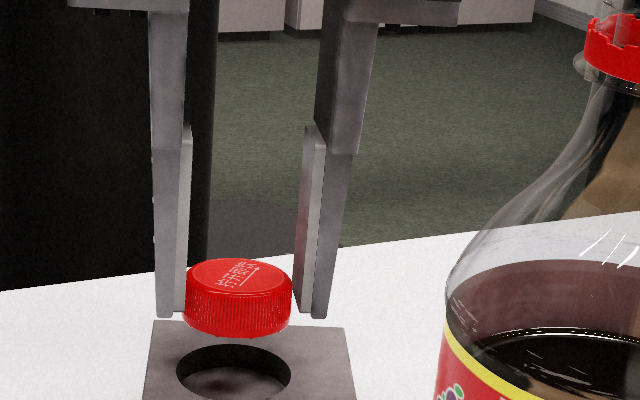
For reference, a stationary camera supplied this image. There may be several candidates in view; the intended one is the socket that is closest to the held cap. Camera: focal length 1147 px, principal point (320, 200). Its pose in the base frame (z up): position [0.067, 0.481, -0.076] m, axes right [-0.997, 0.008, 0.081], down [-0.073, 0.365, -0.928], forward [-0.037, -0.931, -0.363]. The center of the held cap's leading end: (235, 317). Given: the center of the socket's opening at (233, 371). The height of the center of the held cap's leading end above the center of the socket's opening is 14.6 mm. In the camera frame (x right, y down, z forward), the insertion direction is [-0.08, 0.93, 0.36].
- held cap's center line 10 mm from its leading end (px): (238, 283)
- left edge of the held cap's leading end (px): (181, 314)

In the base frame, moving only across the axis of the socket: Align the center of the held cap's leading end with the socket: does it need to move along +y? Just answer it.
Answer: yes

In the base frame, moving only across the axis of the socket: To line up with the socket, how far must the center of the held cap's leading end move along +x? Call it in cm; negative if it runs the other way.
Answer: -0.05

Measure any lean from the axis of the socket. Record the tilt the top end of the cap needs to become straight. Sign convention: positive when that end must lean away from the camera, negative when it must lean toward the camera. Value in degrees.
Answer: -4°

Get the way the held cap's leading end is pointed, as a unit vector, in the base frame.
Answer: [0.01, 0.07, -1.00]

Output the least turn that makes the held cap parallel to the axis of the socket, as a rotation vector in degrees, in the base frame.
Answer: [-4, 0, 0]
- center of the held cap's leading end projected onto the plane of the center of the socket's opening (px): (232, 364)

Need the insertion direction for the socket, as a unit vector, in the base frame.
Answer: [0.00, 0.00, -1.00]
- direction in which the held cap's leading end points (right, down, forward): [-0.09, 0.95, 0.30]

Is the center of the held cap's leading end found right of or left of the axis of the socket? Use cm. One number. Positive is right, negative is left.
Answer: -0.04

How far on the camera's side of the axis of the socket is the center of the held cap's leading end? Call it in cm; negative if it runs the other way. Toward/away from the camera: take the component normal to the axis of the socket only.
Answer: -0.41
